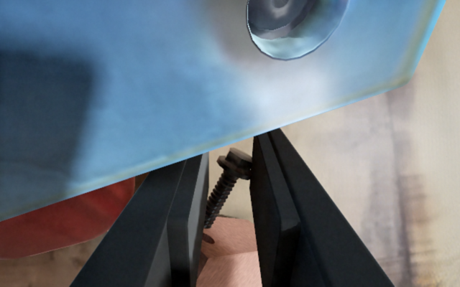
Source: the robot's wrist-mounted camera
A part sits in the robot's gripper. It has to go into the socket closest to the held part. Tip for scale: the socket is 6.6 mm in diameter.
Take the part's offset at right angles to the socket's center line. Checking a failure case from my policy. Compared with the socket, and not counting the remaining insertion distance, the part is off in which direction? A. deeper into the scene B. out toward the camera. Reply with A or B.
A
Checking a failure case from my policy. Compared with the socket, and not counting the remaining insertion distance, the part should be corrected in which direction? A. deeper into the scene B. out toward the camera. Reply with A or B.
B
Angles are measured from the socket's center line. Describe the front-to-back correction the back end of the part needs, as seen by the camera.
Leaning away from the camera
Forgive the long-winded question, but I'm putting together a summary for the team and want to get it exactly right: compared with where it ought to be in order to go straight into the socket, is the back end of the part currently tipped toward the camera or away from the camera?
Toward
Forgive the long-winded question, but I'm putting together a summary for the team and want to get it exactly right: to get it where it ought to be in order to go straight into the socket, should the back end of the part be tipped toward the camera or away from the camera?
Away
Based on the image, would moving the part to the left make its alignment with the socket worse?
Yes
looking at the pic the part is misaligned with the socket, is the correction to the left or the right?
to the right
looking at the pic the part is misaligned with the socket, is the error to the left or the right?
to the left
